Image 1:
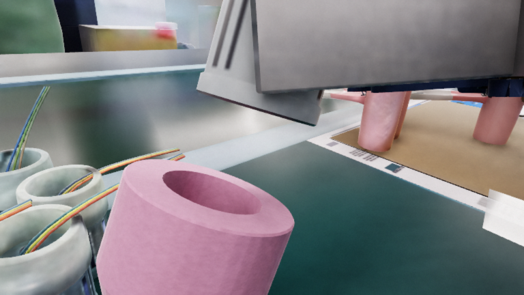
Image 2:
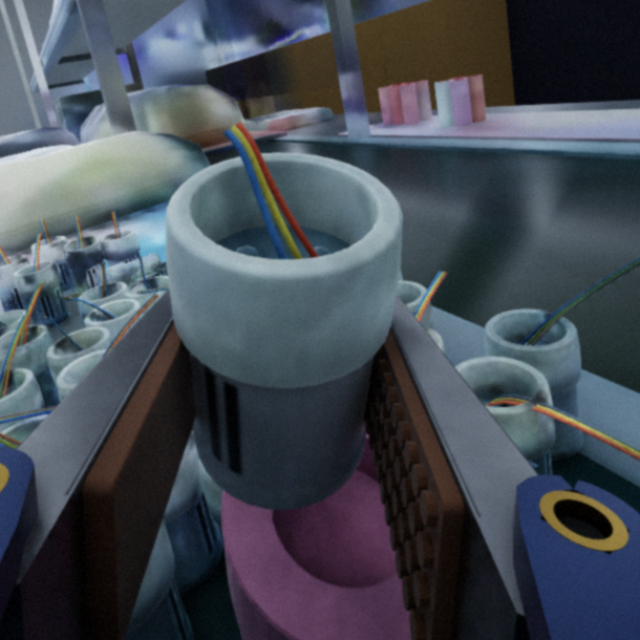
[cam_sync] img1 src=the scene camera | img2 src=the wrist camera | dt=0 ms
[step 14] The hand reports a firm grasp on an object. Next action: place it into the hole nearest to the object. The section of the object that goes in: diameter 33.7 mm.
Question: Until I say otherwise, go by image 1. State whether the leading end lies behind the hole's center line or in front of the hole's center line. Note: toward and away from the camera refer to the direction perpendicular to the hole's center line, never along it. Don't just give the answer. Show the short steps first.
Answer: Image 1: leading end at (256, 109), hole at (214, 190)
Image 2: leading end at (279, 425), hole at (344, 500)
Let g be the gap along the axis, d the offset away from image 1's camera, and s the offset to the right in image 1
s ≈ 3.9 mm
In image 1 it looks 24.4 mm out along the axis: 0.96 g + 0.29 d - 0.01 s = 24.4
In image 2 it looks -14.7 mm across the axis (right is positive): 1.0 d + 0.01 s = -14.7
Solving: g = 29.9 mm, d = -14.7 mm
Answer: In front

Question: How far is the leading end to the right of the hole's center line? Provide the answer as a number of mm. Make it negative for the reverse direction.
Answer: 3.9

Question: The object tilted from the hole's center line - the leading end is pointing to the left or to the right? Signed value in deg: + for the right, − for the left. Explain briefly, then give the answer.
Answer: Leading end at (256, 109)
10 mm back along its center line: (266, 73)
If it were straight, that would be at (268, 74)
The difference has a component of 2.2 px to the left
At about 3.68 px/mm, that's 2.2 / 3.68 = 0.6 mm
Its tail end leans asin(0.6 / 10) = 3° that way, so its leading end points to the right
Answer: 3
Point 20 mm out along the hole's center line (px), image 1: (234, 134)
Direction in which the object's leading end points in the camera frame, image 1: [-0.28, 0.95, 0.13]
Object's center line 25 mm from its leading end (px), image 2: (281, 334)
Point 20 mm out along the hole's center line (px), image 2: (351, 453)
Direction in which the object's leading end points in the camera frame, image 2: [-0.01, 0.86, 0.51]
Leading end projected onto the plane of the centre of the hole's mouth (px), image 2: (278, 500)
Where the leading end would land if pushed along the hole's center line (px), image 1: (221, 208)
